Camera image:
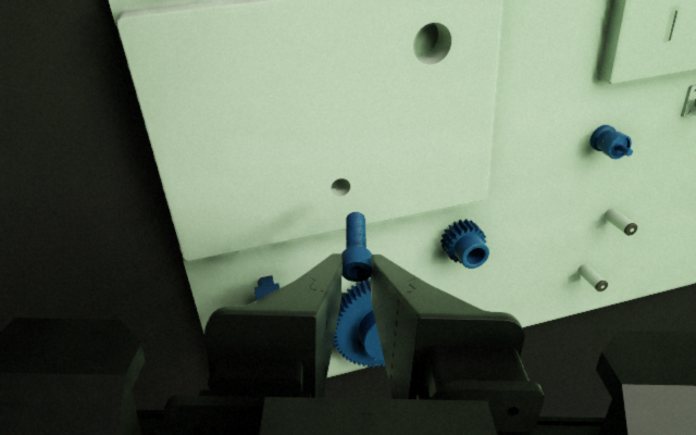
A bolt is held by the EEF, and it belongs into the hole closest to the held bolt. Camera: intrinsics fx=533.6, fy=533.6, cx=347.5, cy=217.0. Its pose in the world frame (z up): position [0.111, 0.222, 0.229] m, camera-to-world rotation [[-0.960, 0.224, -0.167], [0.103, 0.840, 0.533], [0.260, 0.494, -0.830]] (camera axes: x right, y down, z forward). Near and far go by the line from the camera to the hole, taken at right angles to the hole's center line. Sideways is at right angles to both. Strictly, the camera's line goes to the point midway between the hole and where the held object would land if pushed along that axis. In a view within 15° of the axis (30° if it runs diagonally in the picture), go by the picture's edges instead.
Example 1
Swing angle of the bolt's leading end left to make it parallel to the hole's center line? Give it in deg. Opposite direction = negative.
+19

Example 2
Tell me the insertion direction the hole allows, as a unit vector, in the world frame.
[0.00, 0.00, -1.00]

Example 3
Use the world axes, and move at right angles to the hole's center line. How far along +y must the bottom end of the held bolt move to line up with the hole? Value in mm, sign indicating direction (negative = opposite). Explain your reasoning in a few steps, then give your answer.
Move right ≈ 0.7 mm, along [-0.95, -0.32, 0.00]
Move to the far side ≈ -2.7 mm, along [-0.32, 0.95, 0.00]
y: 0.7 × -0.32 + -2.7 × 0.95 = -2.8 mm
Answer: -2.8

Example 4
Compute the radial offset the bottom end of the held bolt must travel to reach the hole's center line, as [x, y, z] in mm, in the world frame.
[0.2, -2.8, 0.0]

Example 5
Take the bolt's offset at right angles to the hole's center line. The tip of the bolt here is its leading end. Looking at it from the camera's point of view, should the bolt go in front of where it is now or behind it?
front

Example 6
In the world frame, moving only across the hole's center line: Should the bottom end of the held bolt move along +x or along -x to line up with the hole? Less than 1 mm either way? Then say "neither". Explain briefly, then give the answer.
Move right ≈ 0.7 mm, along [-0.95, -0.32, 0.00]
Move to the far side ≈ -2.7 mm, along [-0.32, 0.95, 0.00]
x: 0.7 × -0.95 + -2.7 × -0.32 = 0.2 mm
Answer: neither

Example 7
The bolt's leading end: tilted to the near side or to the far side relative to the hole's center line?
near side

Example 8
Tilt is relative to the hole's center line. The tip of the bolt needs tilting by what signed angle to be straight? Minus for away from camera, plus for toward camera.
-9°
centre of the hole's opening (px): (340, 187)
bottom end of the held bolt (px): (355, 218)
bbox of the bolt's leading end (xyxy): [346, 211, 365, 225]
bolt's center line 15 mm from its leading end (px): (356, 245)
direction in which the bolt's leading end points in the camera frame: [-0.01, -0.72, 0.69]
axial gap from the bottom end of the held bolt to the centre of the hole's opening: 23.6 mm
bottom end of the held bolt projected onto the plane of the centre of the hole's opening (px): (341, 193)
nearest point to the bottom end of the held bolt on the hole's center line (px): (354, 213)
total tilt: 21°
